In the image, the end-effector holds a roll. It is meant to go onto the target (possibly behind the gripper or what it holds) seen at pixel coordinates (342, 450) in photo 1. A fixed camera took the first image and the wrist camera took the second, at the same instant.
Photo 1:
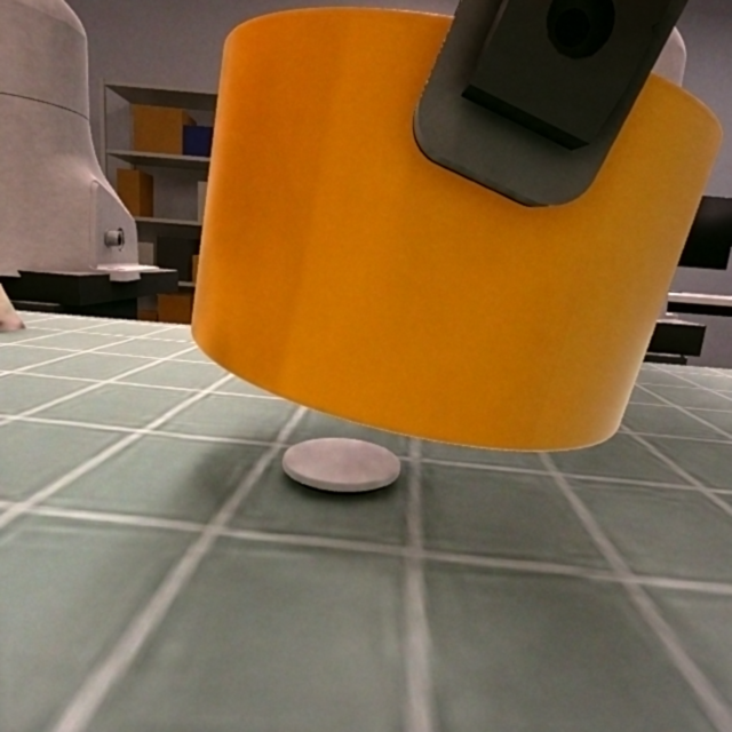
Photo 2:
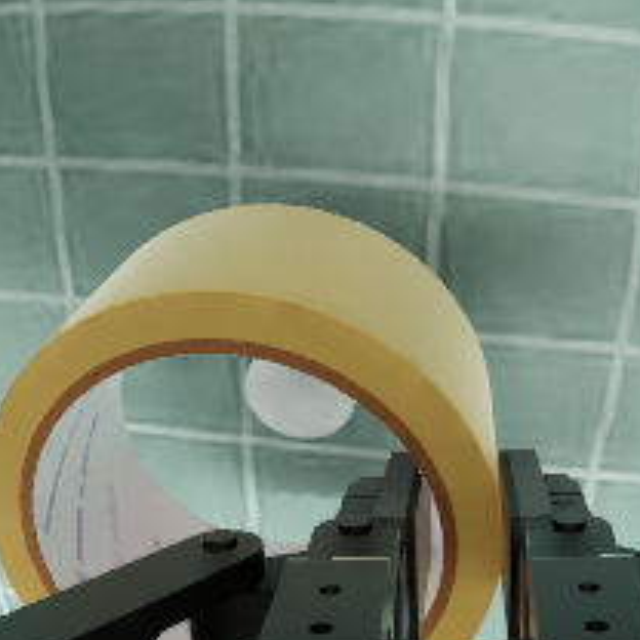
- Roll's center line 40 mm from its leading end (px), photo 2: (245, 504)
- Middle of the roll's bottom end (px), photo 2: (278, 409)
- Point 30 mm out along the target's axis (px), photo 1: (351, 329)
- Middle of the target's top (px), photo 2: (297, 397)
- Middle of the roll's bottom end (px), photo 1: (402, 360)

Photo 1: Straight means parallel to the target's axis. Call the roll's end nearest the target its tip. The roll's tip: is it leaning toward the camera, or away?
away

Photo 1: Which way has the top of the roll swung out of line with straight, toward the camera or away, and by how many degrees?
Toward the camera, 3.5°
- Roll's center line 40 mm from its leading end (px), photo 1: (443, 182)
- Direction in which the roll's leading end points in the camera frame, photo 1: [-0.20, 0.94, 0.26]
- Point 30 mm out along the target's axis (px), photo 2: (272, 469)
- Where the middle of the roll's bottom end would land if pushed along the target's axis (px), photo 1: (393, 456)

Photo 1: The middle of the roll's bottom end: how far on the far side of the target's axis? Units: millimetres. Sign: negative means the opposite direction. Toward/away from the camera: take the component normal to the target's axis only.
-1
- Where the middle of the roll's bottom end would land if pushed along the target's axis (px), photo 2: (299, 354)

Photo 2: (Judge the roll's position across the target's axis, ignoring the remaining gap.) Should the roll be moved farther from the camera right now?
Yes

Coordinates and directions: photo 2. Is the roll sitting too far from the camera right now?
No
